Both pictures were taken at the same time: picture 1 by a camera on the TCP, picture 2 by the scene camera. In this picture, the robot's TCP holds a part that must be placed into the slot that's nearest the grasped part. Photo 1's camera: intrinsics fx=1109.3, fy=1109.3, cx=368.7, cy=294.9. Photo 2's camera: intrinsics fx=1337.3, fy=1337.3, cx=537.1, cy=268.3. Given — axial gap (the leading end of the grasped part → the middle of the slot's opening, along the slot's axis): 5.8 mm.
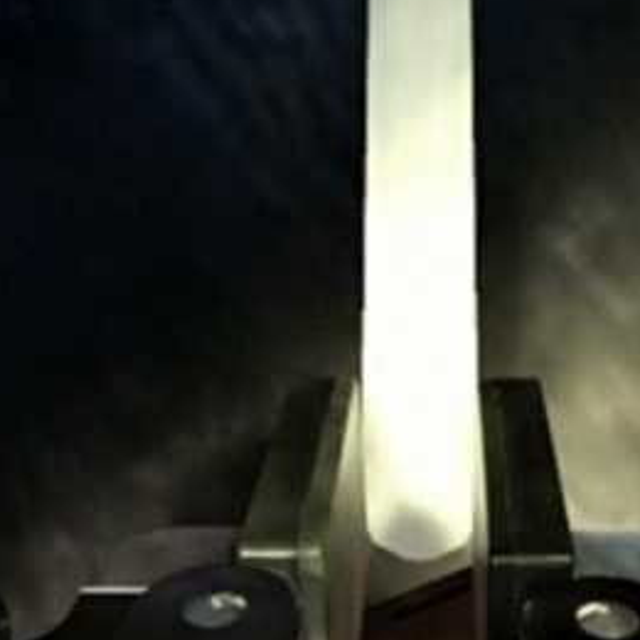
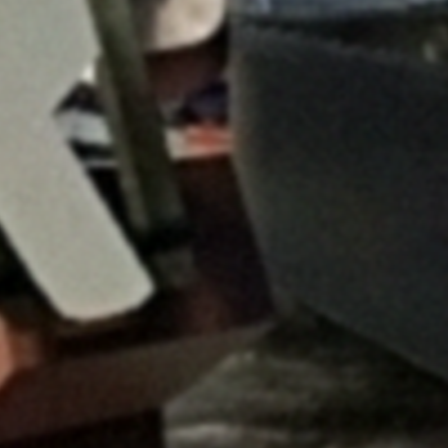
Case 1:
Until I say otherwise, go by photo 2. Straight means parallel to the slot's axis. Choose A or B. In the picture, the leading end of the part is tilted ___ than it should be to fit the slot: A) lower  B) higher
B

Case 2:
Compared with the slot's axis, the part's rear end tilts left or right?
Left

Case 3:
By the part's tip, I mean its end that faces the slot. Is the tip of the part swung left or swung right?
It's swung right.

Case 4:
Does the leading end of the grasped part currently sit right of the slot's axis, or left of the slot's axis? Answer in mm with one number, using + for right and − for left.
-0.5

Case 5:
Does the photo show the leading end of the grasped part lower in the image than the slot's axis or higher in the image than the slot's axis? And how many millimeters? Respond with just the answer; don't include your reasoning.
0.0 mm
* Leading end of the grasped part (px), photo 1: (421, 556)
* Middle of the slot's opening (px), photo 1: (440, 598)
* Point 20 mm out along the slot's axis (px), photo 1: (362, 451)
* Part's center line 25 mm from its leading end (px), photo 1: (415, 348)
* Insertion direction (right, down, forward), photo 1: [0.44, 0.87, 0.25]
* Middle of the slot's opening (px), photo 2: (100, 322)
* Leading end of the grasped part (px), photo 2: (109, 309)
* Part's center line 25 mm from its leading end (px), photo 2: (84, 258)
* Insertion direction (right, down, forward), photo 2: [-0.55, 0.32, 0.77]
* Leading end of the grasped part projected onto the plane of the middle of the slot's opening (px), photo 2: (97, 322)
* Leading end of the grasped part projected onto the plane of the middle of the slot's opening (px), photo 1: (443, 598)

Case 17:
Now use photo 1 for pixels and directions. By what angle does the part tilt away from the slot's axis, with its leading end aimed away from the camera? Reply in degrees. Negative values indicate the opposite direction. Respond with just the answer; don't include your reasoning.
+8.2

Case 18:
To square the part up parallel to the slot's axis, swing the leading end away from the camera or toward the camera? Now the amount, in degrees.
8.2 degrees toward

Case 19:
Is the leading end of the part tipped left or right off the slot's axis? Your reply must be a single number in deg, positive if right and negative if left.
-22.3

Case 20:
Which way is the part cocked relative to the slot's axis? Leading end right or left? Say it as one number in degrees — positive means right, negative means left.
-22.3

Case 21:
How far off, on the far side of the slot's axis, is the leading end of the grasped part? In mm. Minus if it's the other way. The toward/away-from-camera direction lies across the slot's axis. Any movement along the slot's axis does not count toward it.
-0.3
